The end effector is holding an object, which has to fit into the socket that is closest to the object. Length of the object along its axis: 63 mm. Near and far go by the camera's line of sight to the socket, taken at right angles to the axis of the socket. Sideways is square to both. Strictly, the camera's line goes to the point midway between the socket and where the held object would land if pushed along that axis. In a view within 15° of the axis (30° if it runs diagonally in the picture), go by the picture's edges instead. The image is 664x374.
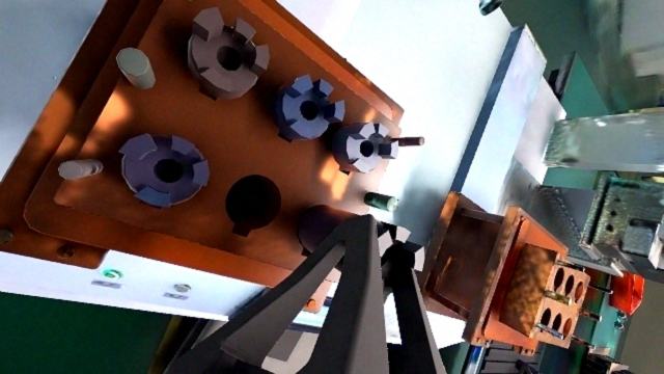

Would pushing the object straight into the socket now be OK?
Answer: No. Swing the object's tail end 2° down in the image, pivoting on its leading end. Move the object 2 mm down in the image and 3 mm away from the camera. Then guide it straight in.
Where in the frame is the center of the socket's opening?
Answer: [318, 231]
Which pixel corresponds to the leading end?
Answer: [320, 228]
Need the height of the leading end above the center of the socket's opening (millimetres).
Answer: 7
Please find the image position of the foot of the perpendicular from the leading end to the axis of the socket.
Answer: [323, 234]
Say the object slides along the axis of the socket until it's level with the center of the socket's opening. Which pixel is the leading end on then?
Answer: [315, 226]
